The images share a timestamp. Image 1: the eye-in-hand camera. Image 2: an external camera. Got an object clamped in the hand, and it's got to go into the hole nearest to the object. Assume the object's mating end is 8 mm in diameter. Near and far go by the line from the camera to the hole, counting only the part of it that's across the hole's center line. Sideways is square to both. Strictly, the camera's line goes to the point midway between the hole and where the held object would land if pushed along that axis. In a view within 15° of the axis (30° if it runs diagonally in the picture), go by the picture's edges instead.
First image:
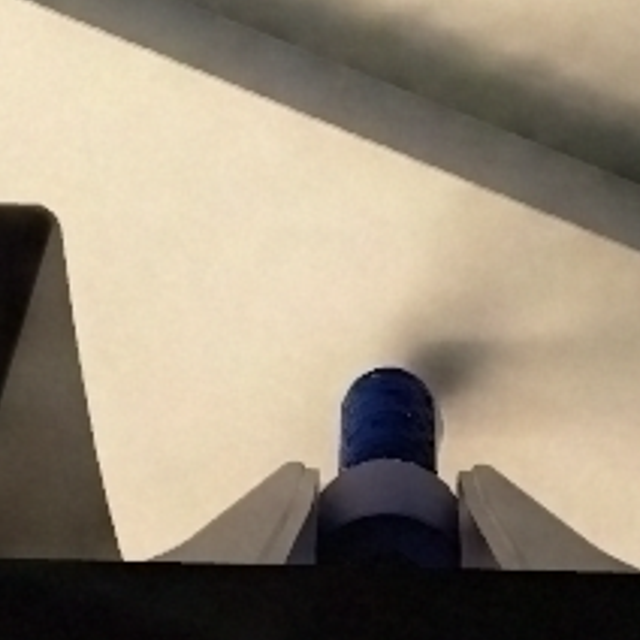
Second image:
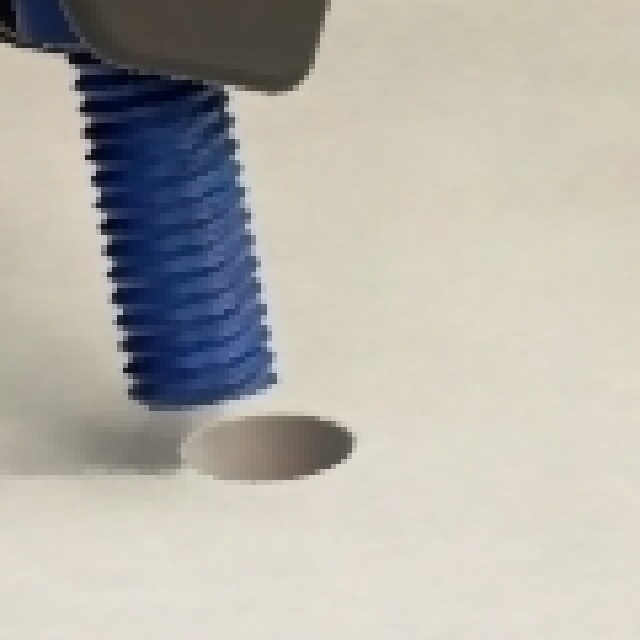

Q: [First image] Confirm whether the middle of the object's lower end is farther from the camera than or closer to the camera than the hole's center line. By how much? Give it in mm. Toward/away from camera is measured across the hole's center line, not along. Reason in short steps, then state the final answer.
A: The first image: leading end at [388, 409], hole at [392, 424]
The second image: leading end at [203, 391], hole at [267, 446]
Let g be the gap along the axis, d the offset away from the first image's camera, and s the offset to the right in the first image
s ≈ -0.9 mm
In the first image it looks -0.9 mm out along the axis: 0.49 g + 0.87 d = -0.9
In the second image it looks 3.1 mm out along the axis: 0.92 g + 0.03 d + 0.38 s = 3.1
Solving: g = 3.8 mm, d = -3.2 mm
Answer: 3.2 mm closer
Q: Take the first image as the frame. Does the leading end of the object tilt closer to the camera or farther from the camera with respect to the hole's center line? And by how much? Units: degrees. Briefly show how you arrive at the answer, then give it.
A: Leading end at [388, 409]
20 mm back along its center line: [387, 537]
If it were straight, that would be at [334, 537]
The difference has a component of 21.4 px closer to the camera
At about 12.29 px/mm, that's 21.4 / 12.29 = 1.7 mm
Its tail end leans asin(1.7 / 20) = 5° that way, so its leading end points farther from the camera
Answer: 5 degrees farther
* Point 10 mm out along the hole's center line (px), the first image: [368, 484]
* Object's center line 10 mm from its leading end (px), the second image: [171, 206]
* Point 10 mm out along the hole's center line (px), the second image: [254, 270]
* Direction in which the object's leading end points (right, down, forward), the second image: [0.16, 0.95, 0.26]
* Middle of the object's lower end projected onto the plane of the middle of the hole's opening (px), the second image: [208, 458]
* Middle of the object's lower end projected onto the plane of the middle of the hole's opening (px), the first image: [396, 388]
